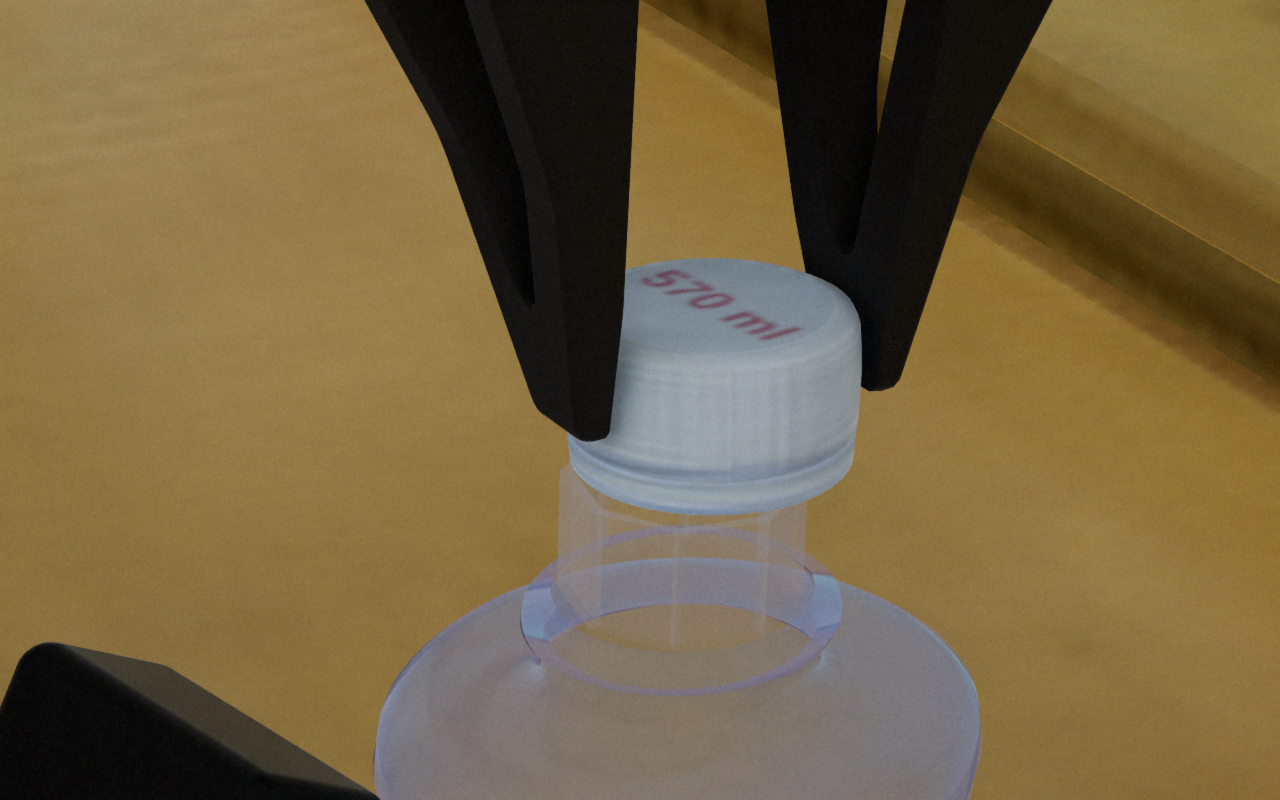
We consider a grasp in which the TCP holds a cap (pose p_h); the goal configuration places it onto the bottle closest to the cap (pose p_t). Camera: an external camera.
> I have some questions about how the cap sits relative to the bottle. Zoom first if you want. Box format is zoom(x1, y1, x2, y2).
zoom(350, 190, 960, 800)
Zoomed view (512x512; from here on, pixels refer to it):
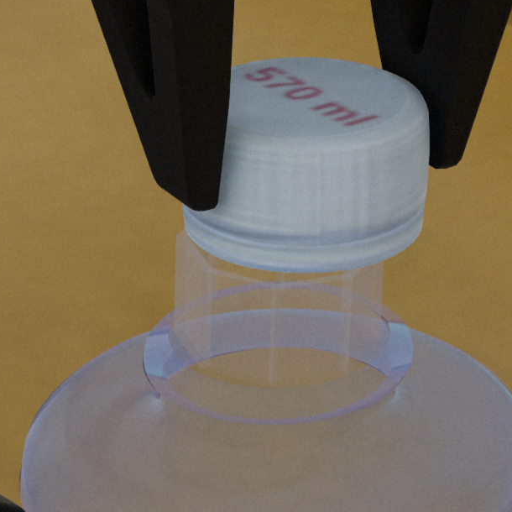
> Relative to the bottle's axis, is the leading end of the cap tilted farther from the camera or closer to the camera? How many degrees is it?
Closer, 4 degrees
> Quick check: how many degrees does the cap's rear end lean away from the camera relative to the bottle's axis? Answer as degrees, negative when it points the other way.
4
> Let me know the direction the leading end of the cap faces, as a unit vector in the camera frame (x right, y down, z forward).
[0.00, 0.92, 0.39]
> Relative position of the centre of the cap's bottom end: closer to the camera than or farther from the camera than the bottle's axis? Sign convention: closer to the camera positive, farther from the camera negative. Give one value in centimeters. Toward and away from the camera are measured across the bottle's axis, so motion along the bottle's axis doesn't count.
-0.05
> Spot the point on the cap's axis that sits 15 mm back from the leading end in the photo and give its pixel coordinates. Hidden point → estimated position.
[303, 121]
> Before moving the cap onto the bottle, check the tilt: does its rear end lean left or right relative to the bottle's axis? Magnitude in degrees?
Left, 1 degree
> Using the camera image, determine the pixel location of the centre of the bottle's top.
[280, 239]
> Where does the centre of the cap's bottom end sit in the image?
[303, 225]
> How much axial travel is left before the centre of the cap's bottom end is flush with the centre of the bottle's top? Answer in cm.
0.19 cm
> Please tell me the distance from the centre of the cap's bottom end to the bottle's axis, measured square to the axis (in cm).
0.30 cm
